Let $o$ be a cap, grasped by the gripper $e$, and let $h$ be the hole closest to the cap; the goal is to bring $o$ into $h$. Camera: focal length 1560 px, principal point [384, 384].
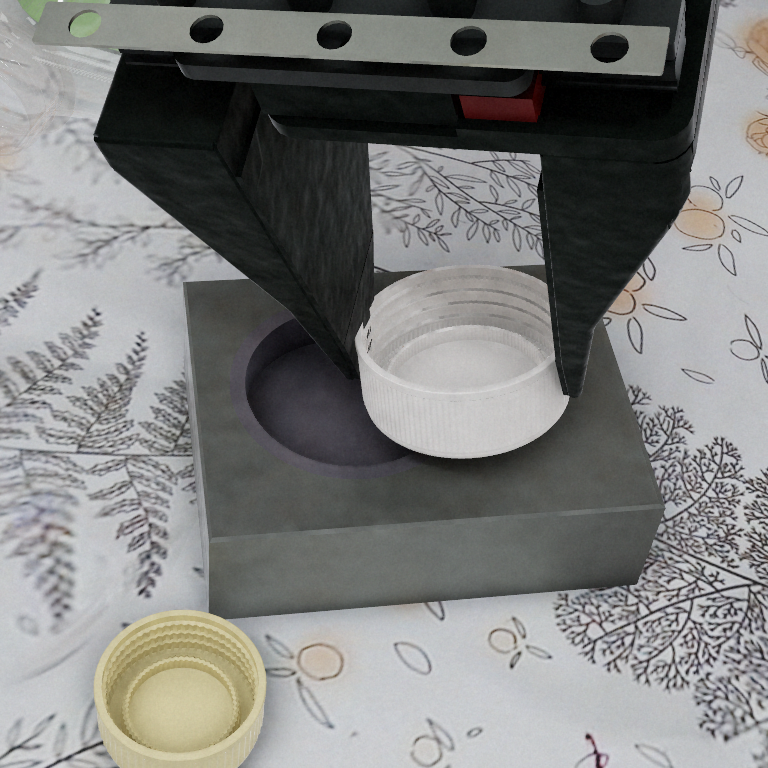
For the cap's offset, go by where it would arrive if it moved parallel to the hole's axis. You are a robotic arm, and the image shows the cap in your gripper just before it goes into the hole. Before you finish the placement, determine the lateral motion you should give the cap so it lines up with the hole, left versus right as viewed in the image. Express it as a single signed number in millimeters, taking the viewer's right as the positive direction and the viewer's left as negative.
-23.1 mm
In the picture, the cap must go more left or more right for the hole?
More left
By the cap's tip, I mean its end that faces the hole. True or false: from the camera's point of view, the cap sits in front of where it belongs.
True
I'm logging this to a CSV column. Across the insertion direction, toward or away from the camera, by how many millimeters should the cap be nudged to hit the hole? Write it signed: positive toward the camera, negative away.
-4.4
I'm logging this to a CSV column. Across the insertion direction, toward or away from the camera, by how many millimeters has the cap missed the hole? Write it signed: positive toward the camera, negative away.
4.4
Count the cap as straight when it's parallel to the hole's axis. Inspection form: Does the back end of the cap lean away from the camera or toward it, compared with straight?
The back end leans 9.8° away from the camera.
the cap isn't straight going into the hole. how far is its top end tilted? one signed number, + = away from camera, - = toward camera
+9.8°
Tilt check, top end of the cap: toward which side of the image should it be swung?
Right
